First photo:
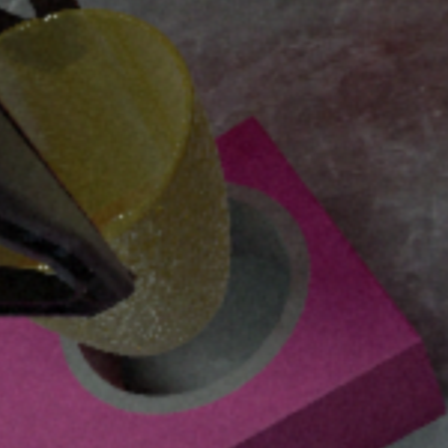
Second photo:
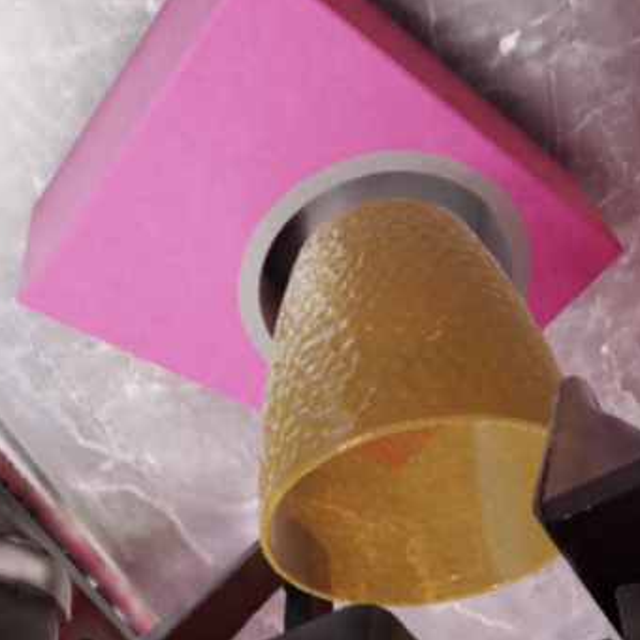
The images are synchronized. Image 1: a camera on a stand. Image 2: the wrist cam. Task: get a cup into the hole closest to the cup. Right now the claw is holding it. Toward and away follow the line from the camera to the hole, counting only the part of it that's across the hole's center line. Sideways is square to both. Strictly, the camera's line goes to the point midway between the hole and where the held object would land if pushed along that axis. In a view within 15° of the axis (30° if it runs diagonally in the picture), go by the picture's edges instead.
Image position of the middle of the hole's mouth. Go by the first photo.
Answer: (177, 290)
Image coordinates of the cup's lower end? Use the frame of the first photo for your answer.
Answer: (149, 281)
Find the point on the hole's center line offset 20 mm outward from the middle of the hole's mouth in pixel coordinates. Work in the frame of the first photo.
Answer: (151, 254)
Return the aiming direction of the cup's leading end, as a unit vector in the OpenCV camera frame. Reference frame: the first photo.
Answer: [0.36, 0.41, 0.84]
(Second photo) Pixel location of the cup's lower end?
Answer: (389, 272)
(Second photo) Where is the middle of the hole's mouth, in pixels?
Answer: (389, 290)
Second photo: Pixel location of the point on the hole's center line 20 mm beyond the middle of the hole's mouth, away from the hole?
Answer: (404, 334)
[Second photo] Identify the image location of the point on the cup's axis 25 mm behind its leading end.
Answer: (401, 340)
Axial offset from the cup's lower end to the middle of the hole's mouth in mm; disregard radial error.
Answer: 4 mm
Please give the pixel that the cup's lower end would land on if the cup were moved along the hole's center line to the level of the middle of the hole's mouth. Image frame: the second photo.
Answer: (386, 265)
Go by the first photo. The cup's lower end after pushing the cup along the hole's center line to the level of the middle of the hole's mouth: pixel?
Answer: (154, 287)
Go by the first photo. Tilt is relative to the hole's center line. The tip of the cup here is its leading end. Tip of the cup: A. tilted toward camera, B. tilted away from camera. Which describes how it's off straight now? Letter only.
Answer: B
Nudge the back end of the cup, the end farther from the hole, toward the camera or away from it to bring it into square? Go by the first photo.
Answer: Away from it
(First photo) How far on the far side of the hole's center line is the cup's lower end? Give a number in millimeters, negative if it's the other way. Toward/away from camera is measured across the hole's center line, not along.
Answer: 6
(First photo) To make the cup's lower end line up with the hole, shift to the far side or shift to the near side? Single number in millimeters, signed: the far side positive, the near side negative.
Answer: -6
